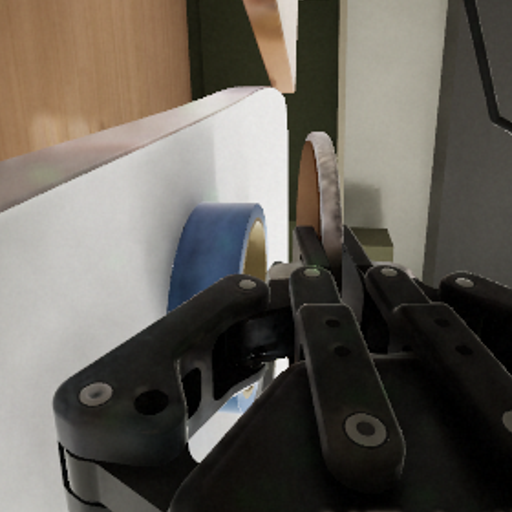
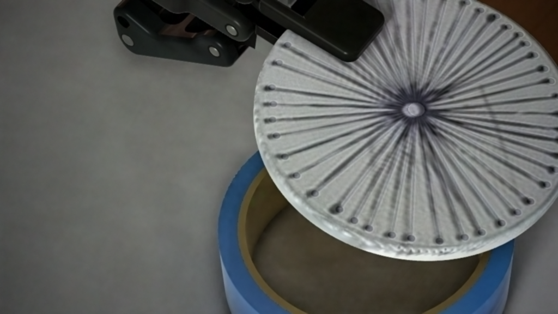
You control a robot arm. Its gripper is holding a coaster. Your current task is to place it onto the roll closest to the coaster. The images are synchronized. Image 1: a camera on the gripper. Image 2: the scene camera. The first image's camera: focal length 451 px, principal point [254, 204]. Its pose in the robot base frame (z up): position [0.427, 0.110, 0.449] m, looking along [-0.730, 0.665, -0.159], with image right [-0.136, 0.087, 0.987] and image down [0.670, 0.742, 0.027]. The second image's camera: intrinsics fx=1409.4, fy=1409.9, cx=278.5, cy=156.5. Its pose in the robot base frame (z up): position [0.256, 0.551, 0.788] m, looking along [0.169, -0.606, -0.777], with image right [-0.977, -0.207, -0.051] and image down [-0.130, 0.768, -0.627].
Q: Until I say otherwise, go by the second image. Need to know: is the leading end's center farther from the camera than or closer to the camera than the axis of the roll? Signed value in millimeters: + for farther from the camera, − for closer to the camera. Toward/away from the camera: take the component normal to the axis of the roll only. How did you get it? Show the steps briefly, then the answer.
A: The second image: leading end at [413, 123], roll at [365, 225]
The first image: leading end at [304, 249], roll at [255, 303]
Let g be the gap along the axis, d the offset away from the second image's camera, and s the offset to the right in the second image
s ≈ 14.9 mm
In the second image it looks 32.8 mm out along the axis: 0.59 g + 0.81 d - 0.02 s = 32.8
In the first image it looks 20.3 mm out along the axis: 0.99 g - 0.13 d + 0.07 s = 20.3
Solving: g = 22.7 mm, d = 24.4 mm
Answer: +24.4
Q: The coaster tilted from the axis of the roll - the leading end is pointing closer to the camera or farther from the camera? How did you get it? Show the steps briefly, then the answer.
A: If it were straight, the coaster would be seen about 40° from end-on
It's seen about 35° from end-on
Its tail end leans 40 - 35 = 5° closer to the camera, so its leading end points farther from the camera
Answer: farther
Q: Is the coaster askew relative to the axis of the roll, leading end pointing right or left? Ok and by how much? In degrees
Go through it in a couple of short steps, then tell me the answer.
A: Leading end at [413, 123]
10 mm back along its center line: [417, 105]
If it were straight, that would be at [413, 102]
The difference has a component of 3.4 px right
At about 3.18 px/mm, that's 3.4 / 3.18 = 1.1 mm
Its tail end leans asin(1.1 / 10) = 6° that way, so its leading end points left
Answer: 6° left
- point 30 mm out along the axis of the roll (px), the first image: [319, 307]
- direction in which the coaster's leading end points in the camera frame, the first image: [-1.00, -0.01, 0.01]
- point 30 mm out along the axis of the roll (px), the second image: [364, 167]
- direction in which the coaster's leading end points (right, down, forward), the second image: [-0.05, 0.54, 0.84]
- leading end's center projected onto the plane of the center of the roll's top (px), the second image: [411, 167]
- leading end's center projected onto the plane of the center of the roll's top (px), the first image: [253, 247]
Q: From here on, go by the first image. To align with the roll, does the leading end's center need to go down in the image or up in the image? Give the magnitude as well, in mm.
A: 25.1 mm down
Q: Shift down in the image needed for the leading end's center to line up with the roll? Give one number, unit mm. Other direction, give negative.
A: +25.1
